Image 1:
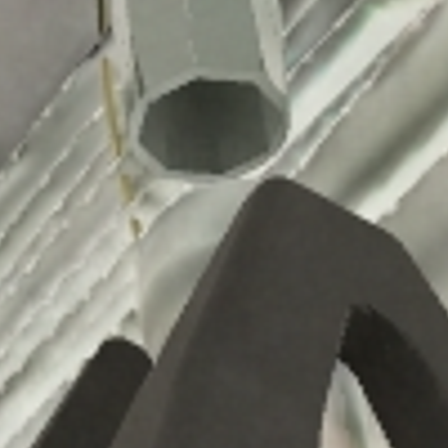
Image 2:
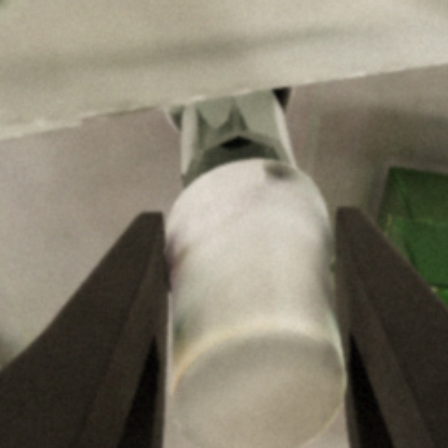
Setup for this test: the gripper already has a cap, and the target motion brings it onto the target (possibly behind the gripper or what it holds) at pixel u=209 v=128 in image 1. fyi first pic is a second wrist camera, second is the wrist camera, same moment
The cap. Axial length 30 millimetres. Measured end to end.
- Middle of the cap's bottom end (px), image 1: (243, 256)
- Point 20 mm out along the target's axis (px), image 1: (232, 294)
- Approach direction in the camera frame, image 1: [-0.17, -0.79, 0.58]
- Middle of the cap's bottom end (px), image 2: (245, 224)
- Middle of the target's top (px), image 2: (240, 180)
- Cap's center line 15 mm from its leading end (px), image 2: (251, 301)
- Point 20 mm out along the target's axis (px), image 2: (247, 260)
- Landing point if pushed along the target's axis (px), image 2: (240, 168)
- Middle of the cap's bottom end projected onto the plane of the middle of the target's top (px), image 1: (226, 135)

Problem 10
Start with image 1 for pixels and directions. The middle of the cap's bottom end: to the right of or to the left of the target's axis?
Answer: Right

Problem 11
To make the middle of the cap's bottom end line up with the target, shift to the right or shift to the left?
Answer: Left

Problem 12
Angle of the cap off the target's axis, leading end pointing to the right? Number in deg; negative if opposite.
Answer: 2

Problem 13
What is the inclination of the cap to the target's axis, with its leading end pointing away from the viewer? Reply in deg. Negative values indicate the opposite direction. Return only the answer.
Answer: 2

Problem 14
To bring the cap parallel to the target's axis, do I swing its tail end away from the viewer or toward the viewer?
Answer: Away

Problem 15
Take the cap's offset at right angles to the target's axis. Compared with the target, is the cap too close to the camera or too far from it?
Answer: Too far

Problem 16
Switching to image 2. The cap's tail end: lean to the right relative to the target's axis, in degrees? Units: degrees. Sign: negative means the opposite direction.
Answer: -1
